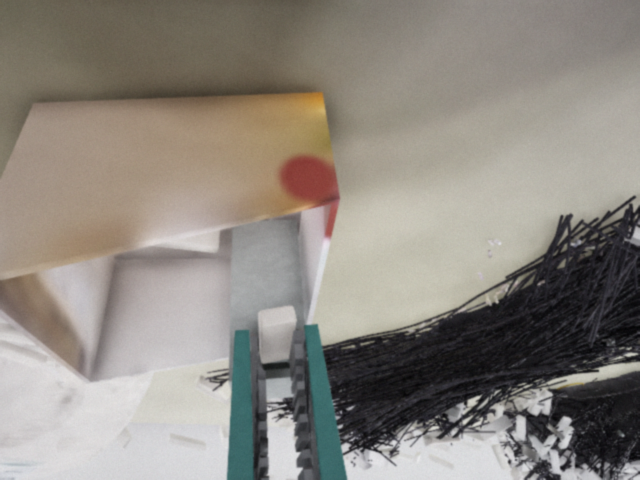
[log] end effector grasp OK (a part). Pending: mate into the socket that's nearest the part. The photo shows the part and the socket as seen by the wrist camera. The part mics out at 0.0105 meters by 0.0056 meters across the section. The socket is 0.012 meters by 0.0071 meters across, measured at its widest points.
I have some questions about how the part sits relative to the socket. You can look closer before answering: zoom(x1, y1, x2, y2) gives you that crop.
zoom(240, 290, 340, 390)
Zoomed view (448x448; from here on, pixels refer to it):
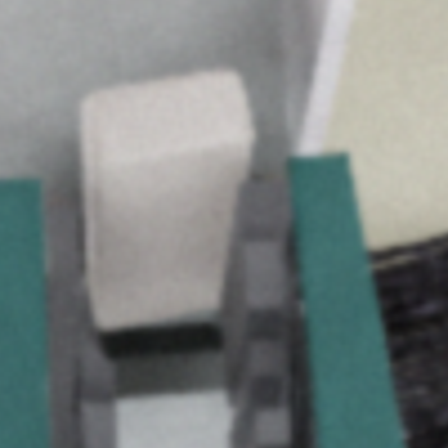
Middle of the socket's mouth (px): (156, 309)
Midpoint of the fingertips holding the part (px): (162, 244)
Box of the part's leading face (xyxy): [84, 240, 230, 335]
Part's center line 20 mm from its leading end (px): (164, 188)
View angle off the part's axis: 19 degrees
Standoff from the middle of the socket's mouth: 0.7 mm
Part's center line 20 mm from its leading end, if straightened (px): (158, 191)
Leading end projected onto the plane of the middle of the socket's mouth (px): (157, 290)

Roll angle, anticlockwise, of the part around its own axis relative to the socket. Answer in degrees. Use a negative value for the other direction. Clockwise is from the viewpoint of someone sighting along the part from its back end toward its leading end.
9

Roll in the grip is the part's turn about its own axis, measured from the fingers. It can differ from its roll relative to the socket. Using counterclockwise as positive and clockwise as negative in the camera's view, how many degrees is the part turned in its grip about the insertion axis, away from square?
+7°

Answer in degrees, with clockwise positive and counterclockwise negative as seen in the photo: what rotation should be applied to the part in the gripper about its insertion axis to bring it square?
+7°

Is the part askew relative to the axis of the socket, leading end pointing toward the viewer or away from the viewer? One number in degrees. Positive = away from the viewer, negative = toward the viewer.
-1

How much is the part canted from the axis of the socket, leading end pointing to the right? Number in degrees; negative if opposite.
-1

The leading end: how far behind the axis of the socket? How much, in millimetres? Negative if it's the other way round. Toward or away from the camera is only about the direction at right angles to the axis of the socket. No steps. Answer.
1.6

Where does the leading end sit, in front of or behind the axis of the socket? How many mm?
Behind, 1.6 mm
